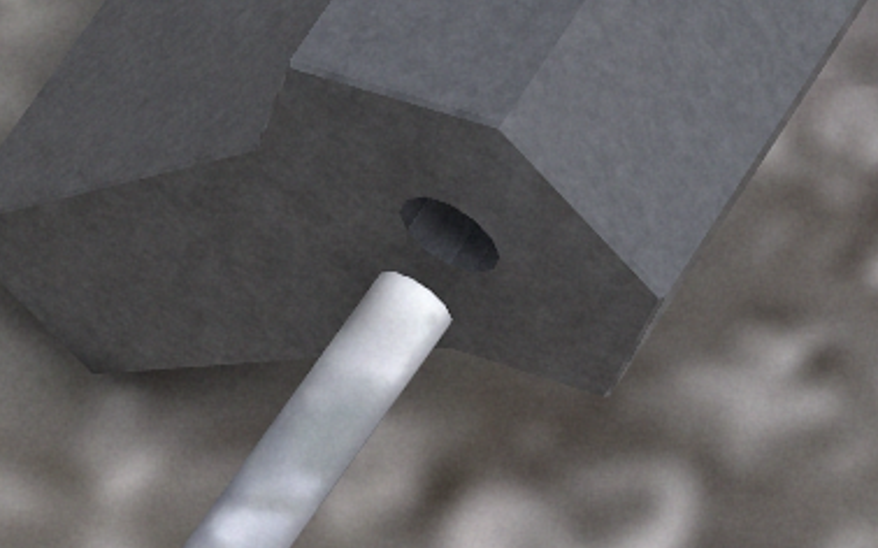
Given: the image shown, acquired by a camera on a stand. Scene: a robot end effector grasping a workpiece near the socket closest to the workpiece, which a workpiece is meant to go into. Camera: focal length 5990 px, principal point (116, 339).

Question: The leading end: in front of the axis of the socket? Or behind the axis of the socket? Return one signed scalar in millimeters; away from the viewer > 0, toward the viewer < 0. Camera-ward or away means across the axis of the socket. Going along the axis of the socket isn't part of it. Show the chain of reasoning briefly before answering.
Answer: Leading end at (415, 299), socket at (449, 234)
Gap along the axis ≈ 8.5 mm
Pushed straight in, it lands at (459, 233)
Its miss has a component of 7.3 px toward the viewer
Scale that way ≈ 4.67 px/mm
Offset = 7.3 / 4.67 = 1.6 mm
Answer: -1.6
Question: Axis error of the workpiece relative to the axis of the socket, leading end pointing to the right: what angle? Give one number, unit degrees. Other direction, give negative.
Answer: +2
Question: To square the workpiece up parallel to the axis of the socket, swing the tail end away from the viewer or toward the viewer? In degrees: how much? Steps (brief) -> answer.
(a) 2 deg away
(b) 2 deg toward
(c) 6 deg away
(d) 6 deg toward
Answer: Leading end at (415, 299)
20 mm back along its center line: (299, 459)
If it were straight, that would be at (309, 456)
The difference has a component of 8.6 px away from the viewer
At about 4.33 px/mm, that's 8.6 / 4.33 = 2.0 mm
Its tail end leans asin(2.0 / 20) = 6° that way, so its leading end points toward the viewer
Answer: d
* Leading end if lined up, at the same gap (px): (404, 300)
